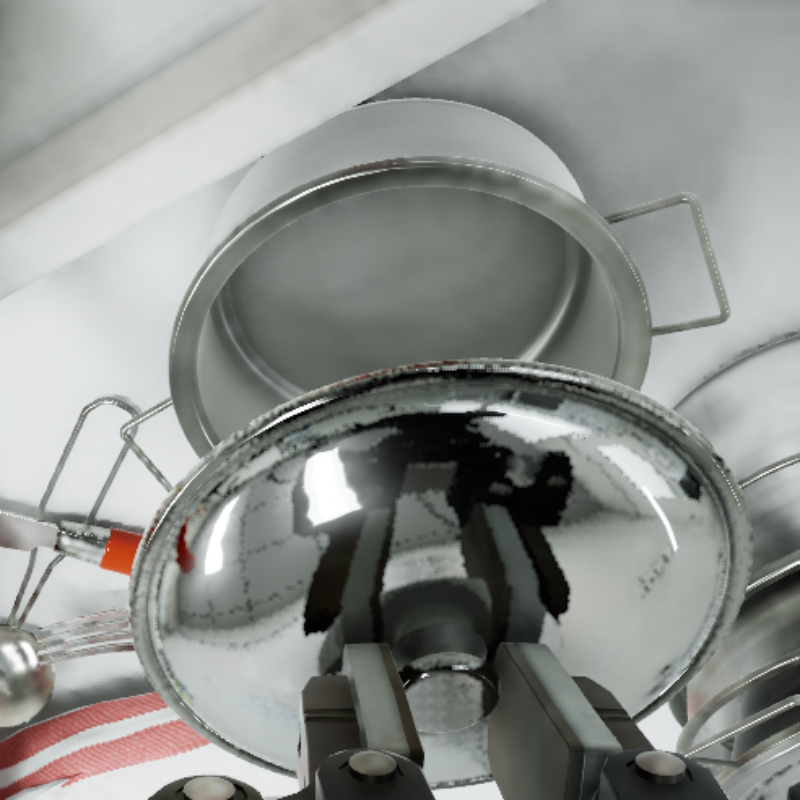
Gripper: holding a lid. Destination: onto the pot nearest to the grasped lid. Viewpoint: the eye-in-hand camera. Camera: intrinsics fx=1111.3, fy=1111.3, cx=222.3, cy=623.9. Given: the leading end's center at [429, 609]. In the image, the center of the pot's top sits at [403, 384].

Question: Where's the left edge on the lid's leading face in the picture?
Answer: [138, 646]

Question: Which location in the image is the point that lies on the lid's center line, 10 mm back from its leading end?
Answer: [437, 657]

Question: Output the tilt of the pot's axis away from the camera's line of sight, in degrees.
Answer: 40

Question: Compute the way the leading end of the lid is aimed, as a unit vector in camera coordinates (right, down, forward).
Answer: [0.00, -0.74, 0.67]

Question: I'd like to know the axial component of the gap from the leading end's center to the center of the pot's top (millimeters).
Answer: 72.7

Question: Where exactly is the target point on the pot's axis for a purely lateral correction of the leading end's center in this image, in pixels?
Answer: [428, 666]

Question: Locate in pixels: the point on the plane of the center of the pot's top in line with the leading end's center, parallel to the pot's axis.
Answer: [403, 323]

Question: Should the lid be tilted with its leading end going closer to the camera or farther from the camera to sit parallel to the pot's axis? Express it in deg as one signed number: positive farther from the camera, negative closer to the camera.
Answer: -4

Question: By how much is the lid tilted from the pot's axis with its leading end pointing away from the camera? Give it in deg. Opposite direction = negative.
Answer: 4

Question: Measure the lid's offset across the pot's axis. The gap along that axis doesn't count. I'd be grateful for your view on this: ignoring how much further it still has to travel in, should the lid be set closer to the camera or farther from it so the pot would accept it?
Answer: farther

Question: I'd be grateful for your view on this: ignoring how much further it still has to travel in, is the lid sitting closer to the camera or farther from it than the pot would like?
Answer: closer
